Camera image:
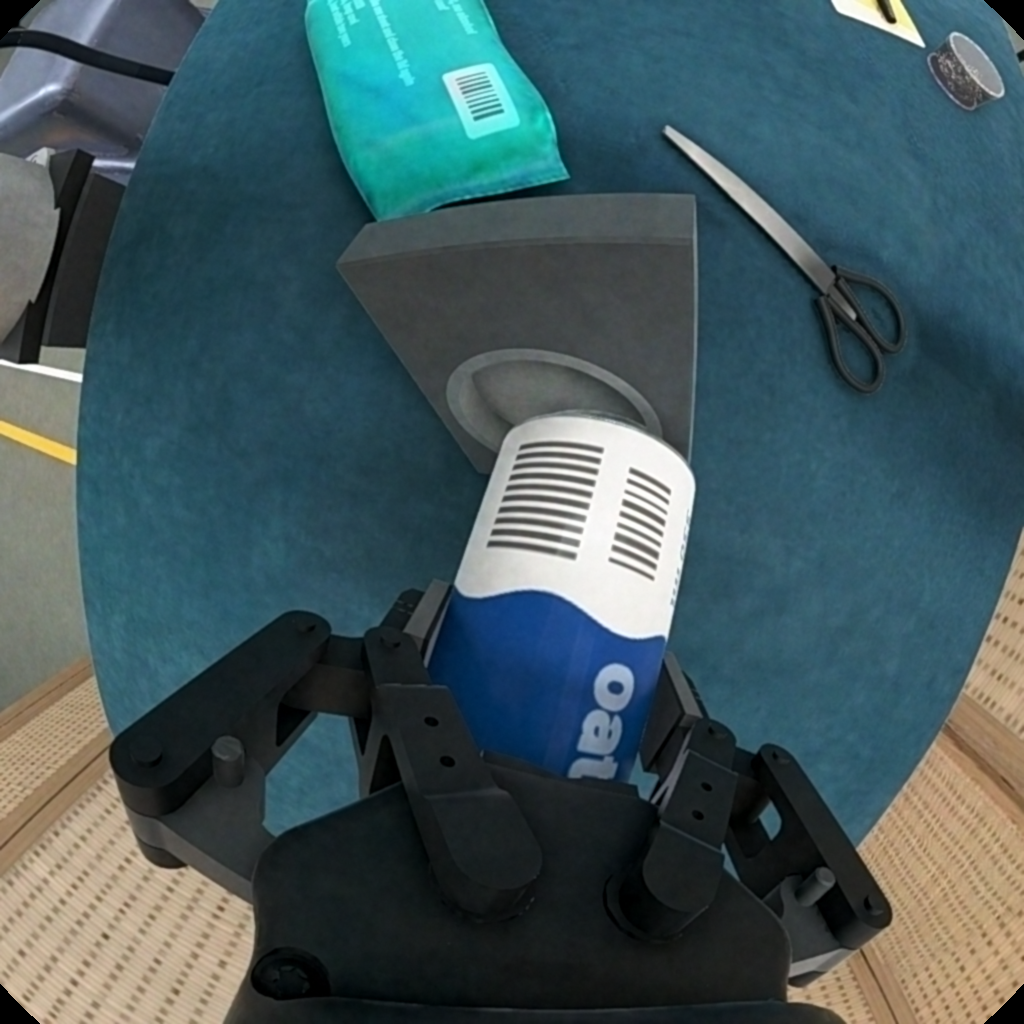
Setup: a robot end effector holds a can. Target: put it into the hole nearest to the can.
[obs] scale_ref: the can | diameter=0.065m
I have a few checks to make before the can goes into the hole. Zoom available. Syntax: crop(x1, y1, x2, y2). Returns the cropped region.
crop(250, 230, 870, 850)
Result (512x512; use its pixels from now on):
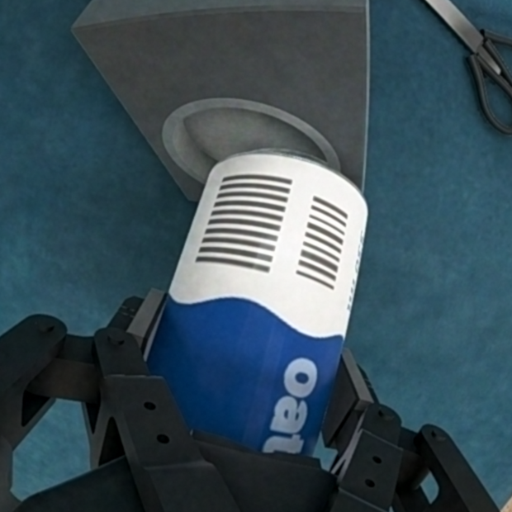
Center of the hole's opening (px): (249, 160)
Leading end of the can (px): (290, 184)
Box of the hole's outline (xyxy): [173, 107, 328, 200]
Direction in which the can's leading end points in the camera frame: [0.29, -0.89, 0.34]
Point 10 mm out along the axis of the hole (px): (243, 180)
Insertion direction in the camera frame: [0.28, -0.90, 0.34]

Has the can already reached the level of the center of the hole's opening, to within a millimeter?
No
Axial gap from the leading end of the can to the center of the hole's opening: 5.0 mm
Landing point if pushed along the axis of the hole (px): (293, 174)

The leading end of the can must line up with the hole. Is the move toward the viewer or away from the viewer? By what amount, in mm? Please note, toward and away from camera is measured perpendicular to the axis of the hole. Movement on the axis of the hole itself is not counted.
Toward, 1.7 mm

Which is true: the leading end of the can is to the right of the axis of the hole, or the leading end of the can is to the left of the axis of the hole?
Right

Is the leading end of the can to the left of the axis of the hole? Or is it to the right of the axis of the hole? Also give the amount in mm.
Right, 19.1 mm

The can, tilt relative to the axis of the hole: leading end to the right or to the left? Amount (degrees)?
Right, 1°
